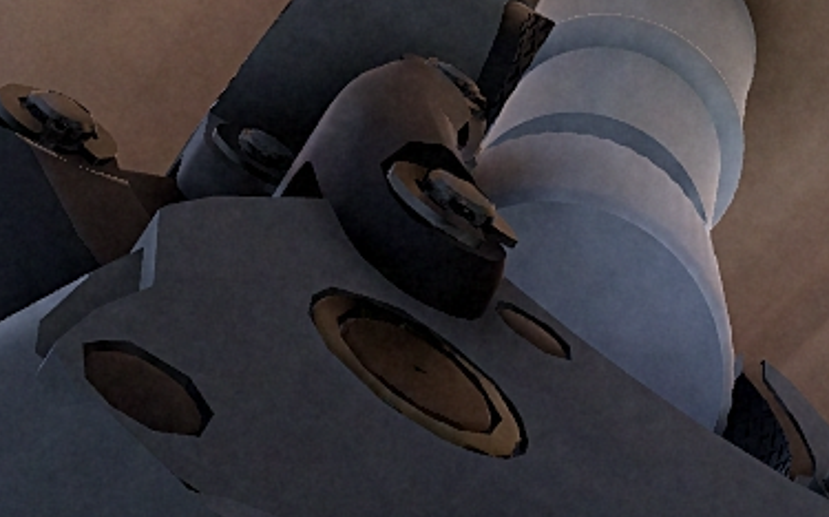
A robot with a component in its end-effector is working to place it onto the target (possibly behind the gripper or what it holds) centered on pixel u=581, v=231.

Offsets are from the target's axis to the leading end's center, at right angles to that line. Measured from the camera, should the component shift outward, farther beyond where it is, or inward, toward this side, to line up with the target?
Outward

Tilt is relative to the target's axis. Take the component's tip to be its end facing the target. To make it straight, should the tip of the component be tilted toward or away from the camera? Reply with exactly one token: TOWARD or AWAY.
TOWARD

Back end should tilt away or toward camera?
away

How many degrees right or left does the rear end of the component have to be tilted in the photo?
4° left.

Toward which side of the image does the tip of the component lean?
Left
